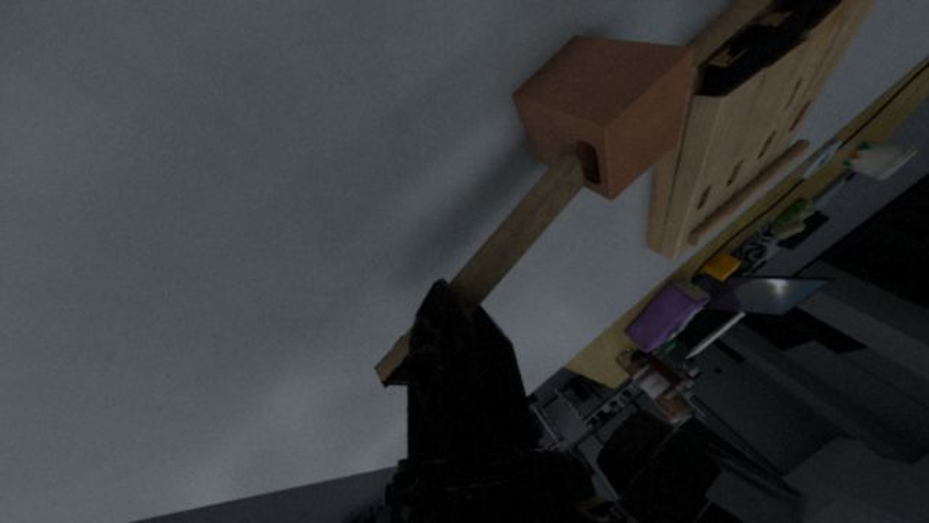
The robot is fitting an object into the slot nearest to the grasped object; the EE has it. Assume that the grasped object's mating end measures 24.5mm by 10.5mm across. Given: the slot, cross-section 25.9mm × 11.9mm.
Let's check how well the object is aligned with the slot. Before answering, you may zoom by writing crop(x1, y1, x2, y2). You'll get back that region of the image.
crop(420, 110, 630, 320)
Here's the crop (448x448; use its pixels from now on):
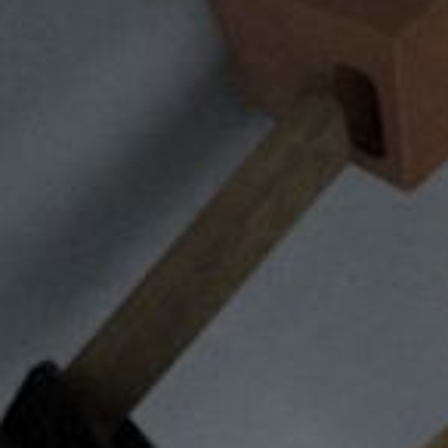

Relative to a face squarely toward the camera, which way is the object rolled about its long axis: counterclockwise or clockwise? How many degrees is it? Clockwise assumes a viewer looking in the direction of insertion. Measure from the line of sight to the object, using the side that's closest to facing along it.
31.6° counterclockwise

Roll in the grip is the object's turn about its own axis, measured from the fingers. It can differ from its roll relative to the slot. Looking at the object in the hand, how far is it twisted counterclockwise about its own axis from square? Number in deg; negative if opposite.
-11.8

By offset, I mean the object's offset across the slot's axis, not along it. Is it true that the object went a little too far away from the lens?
Yes

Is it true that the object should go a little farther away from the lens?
No

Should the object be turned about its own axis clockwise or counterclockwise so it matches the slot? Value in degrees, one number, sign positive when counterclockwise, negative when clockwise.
3.8

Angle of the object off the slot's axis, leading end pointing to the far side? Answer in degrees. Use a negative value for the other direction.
2.3

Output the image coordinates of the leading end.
[330, 124]

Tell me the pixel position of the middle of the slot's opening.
[360, 114]

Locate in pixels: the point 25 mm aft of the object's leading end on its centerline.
[260, 206]

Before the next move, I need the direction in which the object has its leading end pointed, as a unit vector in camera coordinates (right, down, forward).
[0.66, -0.75, -0.02]

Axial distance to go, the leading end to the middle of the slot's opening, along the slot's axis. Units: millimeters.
1 mm

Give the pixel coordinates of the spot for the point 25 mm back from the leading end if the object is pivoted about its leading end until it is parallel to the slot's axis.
[249, 198]

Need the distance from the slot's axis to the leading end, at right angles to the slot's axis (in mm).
11
